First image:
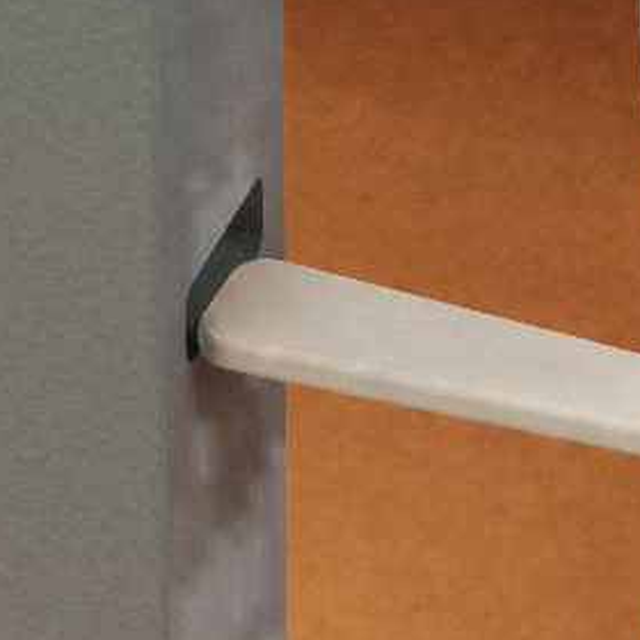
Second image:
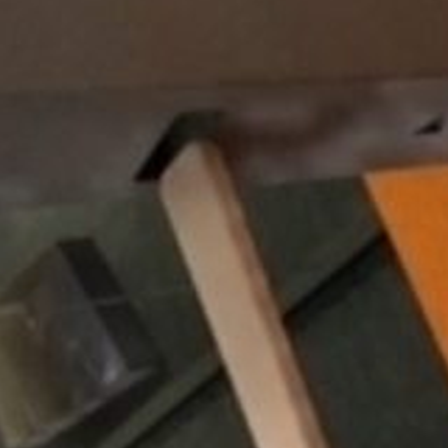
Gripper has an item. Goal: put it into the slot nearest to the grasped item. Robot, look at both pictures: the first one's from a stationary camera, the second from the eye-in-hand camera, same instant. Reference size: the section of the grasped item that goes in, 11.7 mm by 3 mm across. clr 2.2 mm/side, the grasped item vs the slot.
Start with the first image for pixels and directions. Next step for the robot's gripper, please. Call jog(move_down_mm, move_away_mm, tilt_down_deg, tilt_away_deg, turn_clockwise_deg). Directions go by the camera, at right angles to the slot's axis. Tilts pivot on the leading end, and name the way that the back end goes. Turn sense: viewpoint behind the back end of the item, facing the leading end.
jog(-2.8, 0.6, 0, 1, -3)

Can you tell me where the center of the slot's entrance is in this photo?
[224, 269]

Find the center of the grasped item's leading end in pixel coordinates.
[215, 305]

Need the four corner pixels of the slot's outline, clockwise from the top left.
[262, 169], [263, 245], [186, 370], [185, 294]

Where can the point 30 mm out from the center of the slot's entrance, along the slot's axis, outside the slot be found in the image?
[600, 358]

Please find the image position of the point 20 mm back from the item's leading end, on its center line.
[463, 363]

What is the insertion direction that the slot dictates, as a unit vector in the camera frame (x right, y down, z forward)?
[-0.91, -0.22, 0.34]

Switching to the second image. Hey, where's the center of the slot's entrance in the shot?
[178, 147]

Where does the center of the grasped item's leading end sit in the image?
[183, 156]

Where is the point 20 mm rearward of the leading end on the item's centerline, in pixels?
[235, 297]

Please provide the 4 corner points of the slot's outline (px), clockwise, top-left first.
[178, 111], [229, 108], [178, 178], [129, 183]

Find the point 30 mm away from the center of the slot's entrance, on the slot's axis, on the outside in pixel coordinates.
[267, 367]

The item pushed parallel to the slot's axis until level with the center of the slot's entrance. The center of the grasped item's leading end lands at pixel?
[182, 155]

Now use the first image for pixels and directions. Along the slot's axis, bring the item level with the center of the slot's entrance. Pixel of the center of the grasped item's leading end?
[214, 305]
